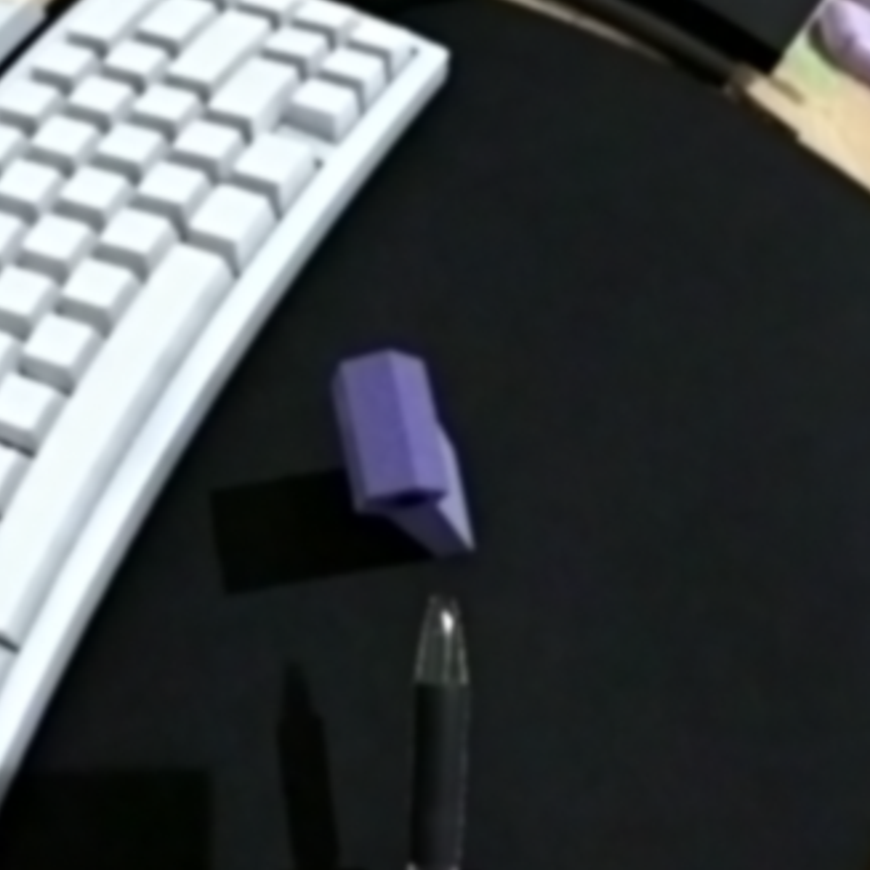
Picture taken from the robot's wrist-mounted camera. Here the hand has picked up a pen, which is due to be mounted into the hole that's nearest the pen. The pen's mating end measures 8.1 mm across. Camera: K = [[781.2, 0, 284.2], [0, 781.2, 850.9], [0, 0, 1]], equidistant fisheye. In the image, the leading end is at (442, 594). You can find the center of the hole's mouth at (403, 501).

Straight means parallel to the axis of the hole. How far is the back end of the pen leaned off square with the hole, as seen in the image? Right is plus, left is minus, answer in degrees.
-10°

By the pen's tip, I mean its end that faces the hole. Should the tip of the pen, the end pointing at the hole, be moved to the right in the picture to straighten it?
No

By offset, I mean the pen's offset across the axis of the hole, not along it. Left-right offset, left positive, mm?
-4.4 mm

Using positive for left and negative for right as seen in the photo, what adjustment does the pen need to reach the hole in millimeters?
+4.4 mm

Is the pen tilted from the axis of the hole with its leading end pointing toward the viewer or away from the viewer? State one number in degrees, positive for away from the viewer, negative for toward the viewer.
-11

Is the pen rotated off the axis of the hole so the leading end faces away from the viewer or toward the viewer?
Toward

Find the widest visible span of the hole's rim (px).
52

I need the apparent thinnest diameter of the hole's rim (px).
14

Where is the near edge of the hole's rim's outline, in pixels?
(401, 494)

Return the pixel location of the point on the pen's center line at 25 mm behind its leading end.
(440, 720)

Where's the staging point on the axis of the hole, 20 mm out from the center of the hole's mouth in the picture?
(420, 598)

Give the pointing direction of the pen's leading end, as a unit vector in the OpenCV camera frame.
[-0.02, -0.93, -0.36]

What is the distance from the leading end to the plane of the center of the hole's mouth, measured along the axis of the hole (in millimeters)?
19.9

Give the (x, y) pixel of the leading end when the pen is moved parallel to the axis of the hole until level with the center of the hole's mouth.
(425, 498)
